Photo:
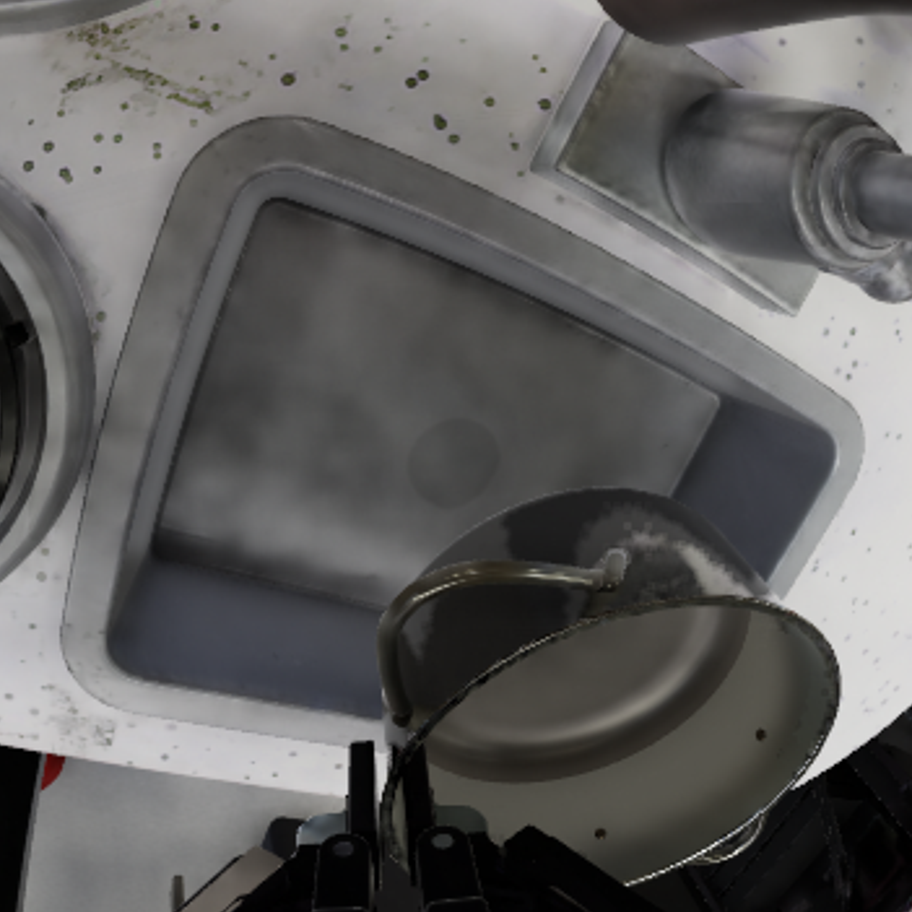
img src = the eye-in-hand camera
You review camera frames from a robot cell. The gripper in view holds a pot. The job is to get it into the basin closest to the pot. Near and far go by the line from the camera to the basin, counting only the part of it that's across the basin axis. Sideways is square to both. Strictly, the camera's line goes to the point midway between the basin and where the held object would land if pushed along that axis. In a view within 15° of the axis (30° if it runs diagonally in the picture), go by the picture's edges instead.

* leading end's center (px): (561, 631)
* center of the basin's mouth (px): (509, 538)
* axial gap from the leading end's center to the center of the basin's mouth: 21 mm
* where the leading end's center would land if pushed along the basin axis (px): (538, 597)
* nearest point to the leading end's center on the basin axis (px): (532, 569)

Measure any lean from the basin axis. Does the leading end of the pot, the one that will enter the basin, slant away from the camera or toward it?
toward

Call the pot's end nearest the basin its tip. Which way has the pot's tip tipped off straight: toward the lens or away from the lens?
Toward the lens, by 4°.

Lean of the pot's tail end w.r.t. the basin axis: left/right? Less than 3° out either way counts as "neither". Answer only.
left

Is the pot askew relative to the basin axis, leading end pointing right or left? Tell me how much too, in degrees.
8° right

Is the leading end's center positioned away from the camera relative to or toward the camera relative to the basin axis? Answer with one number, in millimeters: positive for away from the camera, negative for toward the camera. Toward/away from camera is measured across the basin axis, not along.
26

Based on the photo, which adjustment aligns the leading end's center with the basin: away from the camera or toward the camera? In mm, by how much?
26 mm toward
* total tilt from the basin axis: 10°
